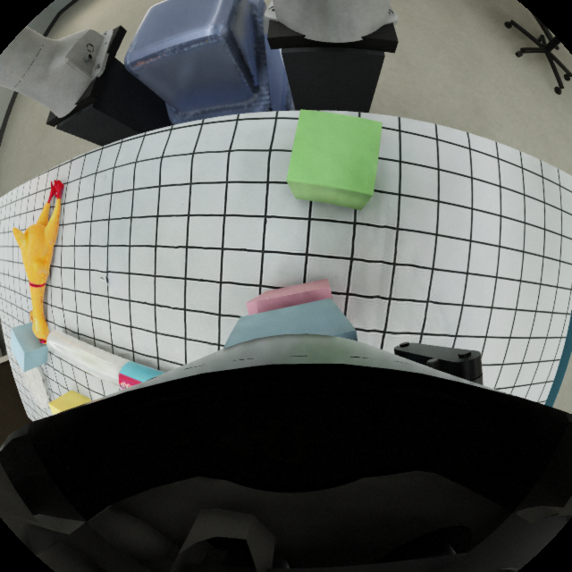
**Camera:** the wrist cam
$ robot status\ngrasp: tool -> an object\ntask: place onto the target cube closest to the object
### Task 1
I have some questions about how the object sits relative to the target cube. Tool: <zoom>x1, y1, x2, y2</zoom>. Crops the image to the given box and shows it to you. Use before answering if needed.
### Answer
<zoom>210, 260, 390, 440</zoom>
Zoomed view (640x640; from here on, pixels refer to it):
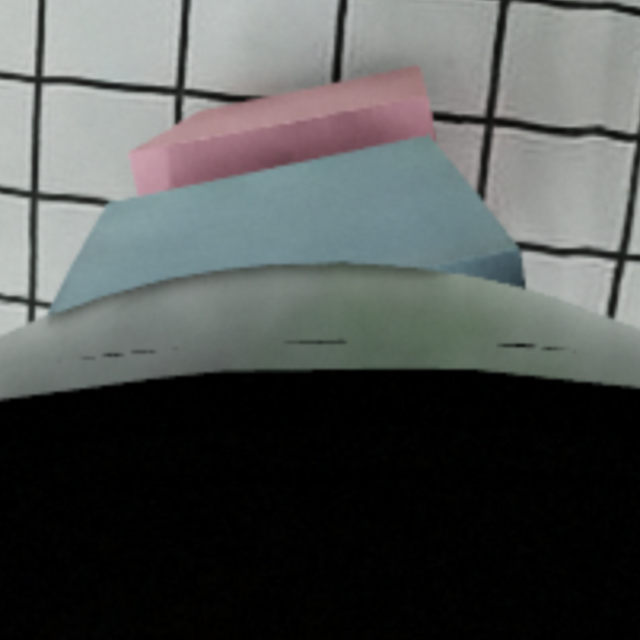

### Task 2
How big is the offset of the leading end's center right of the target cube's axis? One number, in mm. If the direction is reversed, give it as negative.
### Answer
+2.5

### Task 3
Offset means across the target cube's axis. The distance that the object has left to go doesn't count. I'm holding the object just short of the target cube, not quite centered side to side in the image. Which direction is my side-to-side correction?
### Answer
Leftward.

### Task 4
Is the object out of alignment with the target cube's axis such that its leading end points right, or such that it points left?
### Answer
Left

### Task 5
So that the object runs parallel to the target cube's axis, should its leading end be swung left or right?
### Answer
Right

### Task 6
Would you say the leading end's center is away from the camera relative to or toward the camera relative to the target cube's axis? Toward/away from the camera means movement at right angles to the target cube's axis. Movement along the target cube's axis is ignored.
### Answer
Away

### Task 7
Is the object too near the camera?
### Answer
No

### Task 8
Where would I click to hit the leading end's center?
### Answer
[299, 318]

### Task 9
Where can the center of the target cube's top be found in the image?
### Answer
[304, 269]

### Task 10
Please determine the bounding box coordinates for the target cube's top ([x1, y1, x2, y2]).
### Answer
[125, 93, 479, 420]

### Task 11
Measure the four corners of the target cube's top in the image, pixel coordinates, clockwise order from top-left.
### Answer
[125, 152], [428, 93], [479, 379], [193, 420]

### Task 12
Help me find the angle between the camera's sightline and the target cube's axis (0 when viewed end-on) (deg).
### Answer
19°

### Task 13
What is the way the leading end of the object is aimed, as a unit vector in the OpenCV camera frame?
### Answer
[-0.01, -0.18, 0.98]

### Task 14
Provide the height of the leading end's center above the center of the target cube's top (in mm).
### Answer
12.8 mm

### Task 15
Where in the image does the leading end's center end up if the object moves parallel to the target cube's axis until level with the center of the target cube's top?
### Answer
[305, 299]

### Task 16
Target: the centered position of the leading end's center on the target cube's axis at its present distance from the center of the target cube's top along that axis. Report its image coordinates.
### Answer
[298, 287]

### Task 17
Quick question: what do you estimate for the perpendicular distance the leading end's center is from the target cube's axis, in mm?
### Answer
7.3 mm
